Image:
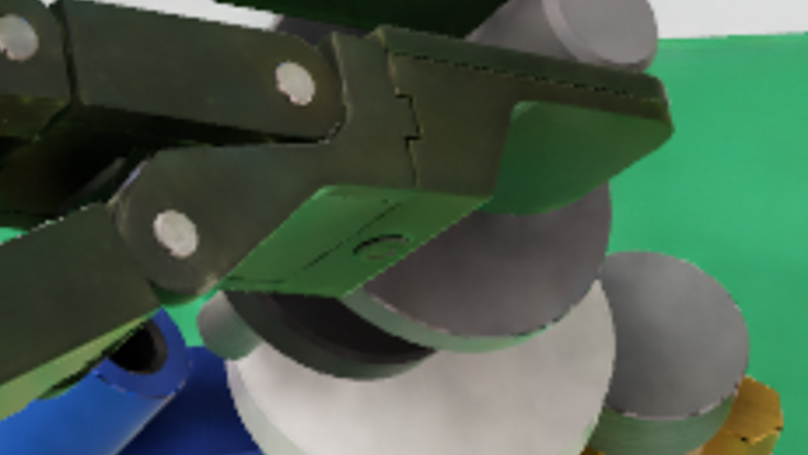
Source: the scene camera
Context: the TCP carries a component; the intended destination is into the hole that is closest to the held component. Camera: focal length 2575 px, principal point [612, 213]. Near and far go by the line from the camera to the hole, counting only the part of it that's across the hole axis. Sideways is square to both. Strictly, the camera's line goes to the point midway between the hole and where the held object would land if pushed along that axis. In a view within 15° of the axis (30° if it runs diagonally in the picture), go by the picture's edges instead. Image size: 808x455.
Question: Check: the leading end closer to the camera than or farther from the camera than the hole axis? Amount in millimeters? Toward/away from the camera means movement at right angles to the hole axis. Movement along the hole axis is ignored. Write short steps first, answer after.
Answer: Leading end at [223, 331], hole at [129, 338]
Gap along the axis ≈ 5.4 mm
Pushed straight in, it lands at [200, 357]
Its miss has a component of 33.0 px farther from the camera
Scale that way ≈ 5.61 px/mm
Offset = 33.0 / 5.61 = 5.9 mm
So: 5.9 mm farther

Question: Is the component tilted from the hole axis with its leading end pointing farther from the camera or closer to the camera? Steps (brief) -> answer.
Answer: Leading end at [223, 331]
50 mm back along its center line: [448, 142]
If it were straight, that would be at [466, 71]
The difference has a component of 55.0 px closer to the camera
At about 5.09 px/mm, that's 55.0 / 5.09 = 10.8 mm
Its rear end leans asin(10.8 / 50) = 12° that way, so its leading end points farther from the camera
So: farther

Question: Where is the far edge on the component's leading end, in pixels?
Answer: [242, 312]

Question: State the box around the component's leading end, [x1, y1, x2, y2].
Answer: [193, 301, 253, 362]

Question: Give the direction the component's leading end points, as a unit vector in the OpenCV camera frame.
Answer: [-0.58, 0.43, 0.69]

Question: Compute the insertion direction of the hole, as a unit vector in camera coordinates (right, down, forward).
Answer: [-0.61, 0.59, 0.53]

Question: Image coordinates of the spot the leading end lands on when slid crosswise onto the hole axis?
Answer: [152, 312]
